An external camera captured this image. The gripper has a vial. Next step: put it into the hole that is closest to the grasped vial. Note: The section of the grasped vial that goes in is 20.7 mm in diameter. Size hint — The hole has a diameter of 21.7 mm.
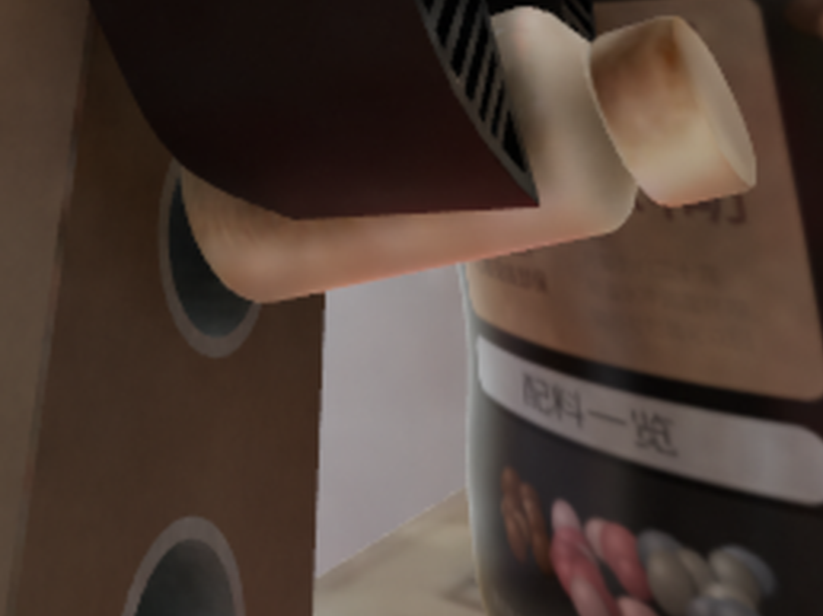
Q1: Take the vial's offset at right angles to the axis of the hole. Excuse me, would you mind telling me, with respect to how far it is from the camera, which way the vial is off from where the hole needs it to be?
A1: Too near the camera
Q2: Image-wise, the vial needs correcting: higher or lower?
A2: Lower
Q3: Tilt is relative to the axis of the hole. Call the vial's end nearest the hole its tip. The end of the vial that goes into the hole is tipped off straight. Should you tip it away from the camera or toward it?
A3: toward
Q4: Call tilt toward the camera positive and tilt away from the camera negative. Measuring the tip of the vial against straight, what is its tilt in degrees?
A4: -4°
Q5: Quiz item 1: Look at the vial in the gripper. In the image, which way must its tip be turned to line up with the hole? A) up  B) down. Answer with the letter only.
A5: A
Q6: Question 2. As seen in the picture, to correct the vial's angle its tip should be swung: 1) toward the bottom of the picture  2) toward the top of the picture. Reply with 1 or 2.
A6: 2
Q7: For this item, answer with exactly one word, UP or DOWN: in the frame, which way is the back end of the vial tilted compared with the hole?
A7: UP
